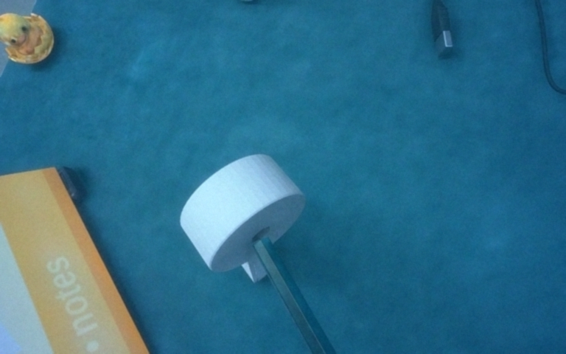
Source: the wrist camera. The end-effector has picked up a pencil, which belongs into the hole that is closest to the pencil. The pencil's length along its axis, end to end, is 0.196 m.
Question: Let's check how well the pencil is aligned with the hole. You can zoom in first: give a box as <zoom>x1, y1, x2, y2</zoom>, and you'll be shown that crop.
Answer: <zoom>210, 210, 320, 320</zoom>
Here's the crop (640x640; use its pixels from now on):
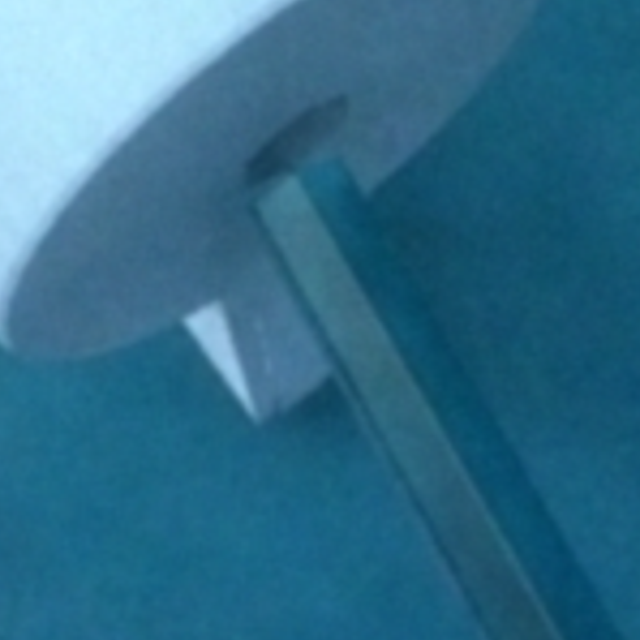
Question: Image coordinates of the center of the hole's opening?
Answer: [297, 141]
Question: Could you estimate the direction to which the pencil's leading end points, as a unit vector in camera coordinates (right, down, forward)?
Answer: [-0.50, -0.75, 0.44]
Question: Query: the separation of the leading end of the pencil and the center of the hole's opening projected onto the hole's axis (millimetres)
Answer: 5
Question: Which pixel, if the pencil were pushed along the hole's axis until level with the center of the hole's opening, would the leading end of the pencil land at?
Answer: [253, 134]
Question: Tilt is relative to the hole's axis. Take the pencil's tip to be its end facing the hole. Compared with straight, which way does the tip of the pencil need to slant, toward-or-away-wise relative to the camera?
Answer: Toward the camera
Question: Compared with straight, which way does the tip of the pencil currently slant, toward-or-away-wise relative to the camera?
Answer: Away from the camera
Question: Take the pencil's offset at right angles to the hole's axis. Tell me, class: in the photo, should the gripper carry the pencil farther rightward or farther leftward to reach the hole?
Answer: It should carry it farther rightward.
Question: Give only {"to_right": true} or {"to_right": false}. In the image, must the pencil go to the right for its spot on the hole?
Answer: {"to_right": true}
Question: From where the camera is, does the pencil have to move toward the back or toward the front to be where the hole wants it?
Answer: back
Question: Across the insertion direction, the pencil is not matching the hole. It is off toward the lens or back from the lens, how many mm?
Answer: Toward the lens, 8 mm.
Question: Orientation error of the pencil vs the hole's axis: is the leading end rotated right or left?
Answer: right
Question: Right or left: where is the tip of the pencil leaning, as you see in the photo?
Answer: right
